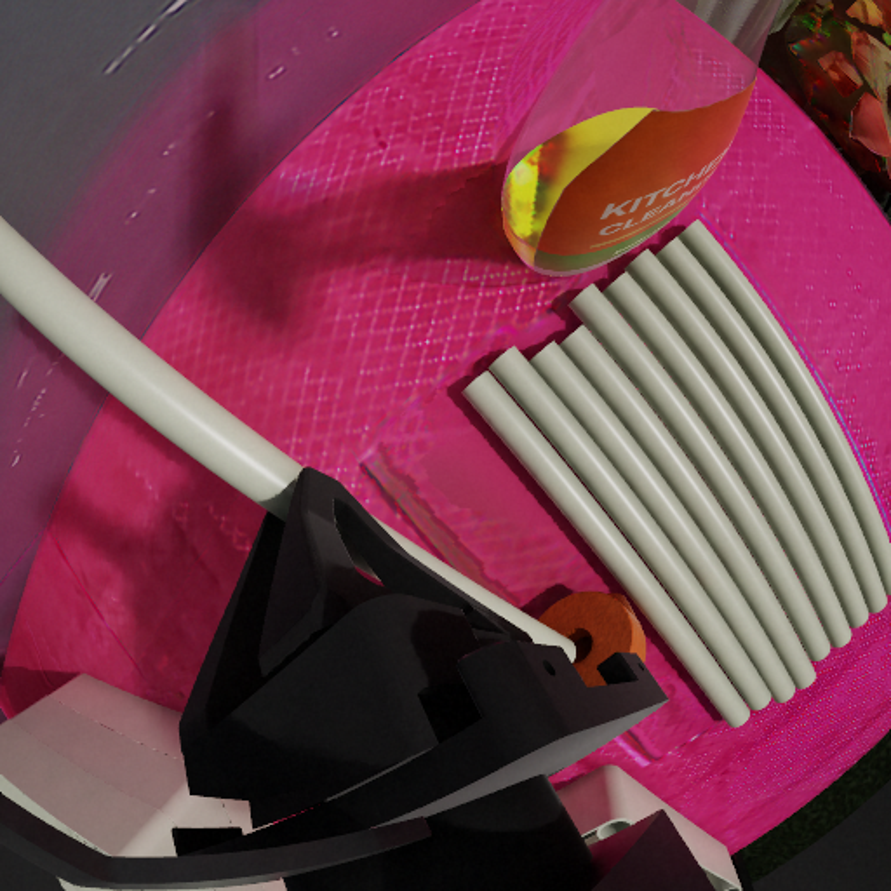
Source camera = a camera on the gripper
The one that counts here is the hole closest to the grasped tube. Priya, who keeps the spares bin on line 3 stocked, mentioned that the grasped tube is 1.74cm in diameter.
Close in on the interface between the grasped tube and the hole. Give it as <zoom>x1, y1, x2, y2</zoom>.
<zoom>500, 560, 680, 740</zoom>
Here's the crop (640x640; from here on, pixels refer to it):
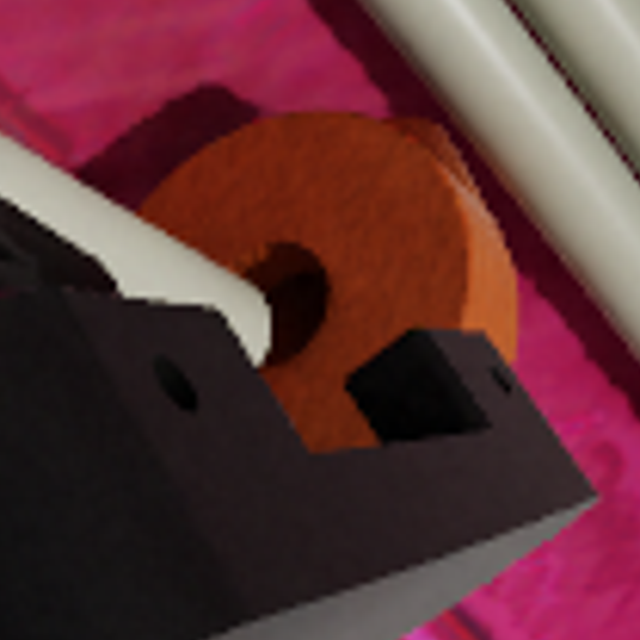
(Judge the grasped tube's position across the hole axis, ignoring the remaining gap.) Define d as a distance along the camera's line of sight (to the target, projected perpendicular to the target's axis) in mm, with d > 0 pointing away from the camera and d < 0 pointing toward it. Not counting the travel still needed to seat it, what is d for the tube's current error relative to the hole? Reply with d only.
-3.0
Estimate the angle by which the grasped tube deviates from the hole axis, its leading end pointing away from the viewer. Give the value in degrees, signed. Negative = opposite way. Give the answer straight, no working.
-2.8
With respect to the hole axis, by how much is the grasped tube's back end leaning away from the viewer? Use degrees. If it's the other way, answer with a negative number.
2.8
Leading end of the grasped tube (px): (215, 339)
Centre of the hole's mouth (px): (267, 305)
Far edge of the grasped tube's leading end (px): (176, 310)
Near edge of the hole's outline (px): (314, 337)
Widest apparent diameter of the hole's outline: 141 px
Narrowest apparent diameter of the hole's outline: 111 px
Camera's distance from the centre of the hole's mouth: 23.6 cm
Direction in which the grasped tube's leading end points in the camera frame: [0.70, 0.58, 0.41]
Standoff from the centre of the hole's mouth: 9.3 mm
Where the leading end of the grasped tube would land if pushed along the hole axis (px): (247, 360)
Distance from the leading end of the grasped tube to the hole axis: 8.4 mm
